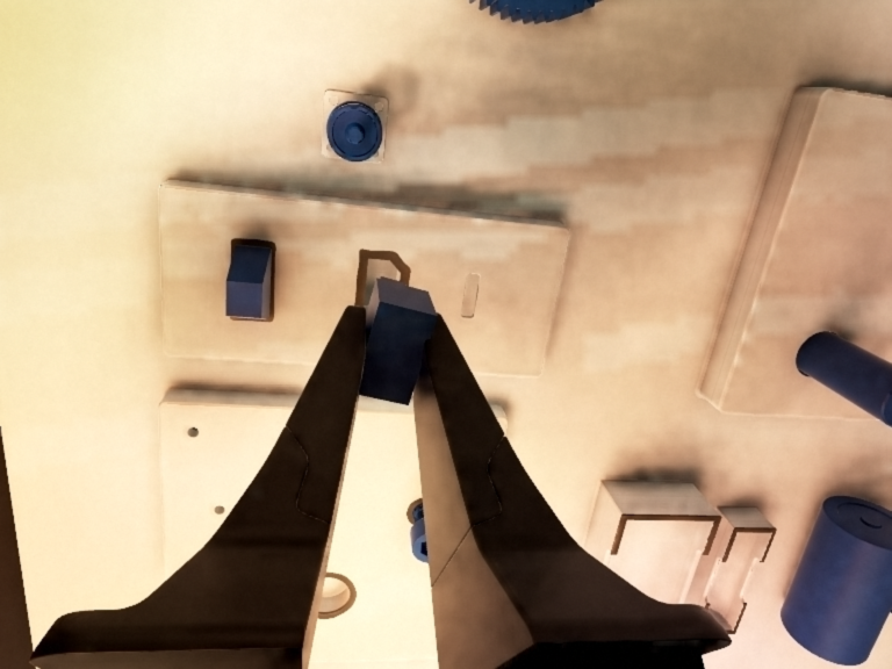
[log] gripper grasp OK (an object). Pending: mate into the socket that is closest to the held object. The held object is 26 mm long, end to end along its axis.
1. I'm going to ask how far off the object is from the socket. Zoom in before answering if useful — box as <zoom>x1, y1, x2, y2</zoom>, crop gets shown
<zoom>240, 150, 480, 390</zoom>
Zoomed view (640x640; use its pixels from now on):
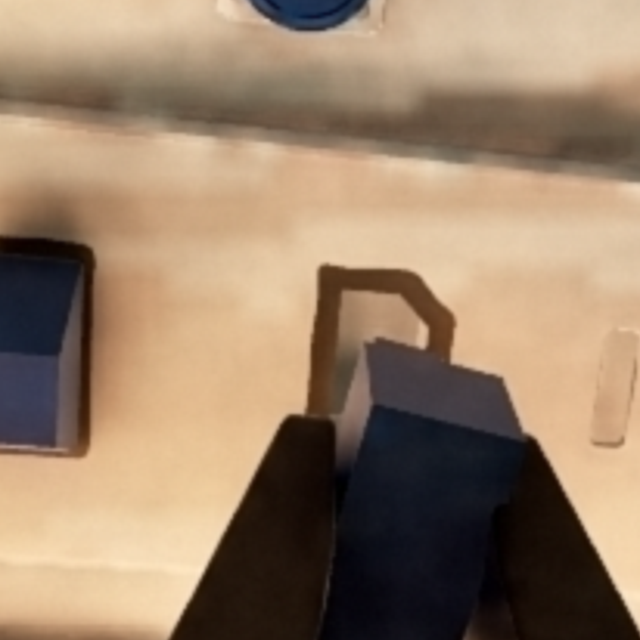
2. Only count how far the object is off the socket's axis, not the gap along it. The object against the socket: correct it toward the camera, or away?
away
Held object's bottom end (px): (393, 430)
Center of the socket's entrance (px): (379, 373)
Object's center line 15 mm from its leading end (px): (403, 491)
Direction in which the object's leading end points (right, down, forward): [-0.14, -0.37, 0.92]
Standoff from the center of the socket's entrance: 34 mm
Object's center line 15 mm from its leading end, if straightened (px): (403, 492)
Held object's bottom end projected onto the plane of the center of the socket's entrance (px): (375, 325)
